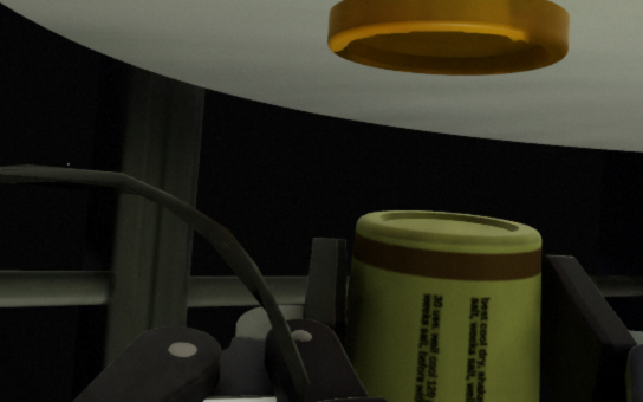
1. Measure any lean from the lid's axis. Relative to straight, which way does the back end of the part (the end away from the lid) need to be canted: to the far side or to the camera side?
Camera side
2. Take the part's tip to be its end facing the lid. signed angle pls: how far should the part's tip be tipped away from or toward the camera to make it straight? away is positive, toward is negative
+7°
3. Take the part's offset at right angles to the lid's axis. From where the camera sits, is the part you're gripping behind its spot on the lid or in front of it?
In front
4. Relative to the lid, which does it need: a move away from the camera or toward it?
away
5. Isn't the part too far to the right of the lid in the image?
Yes
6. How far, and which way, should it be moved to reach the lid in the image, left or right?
2.8 mm left
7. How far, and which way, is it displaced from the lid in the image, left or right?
2.8 mm right
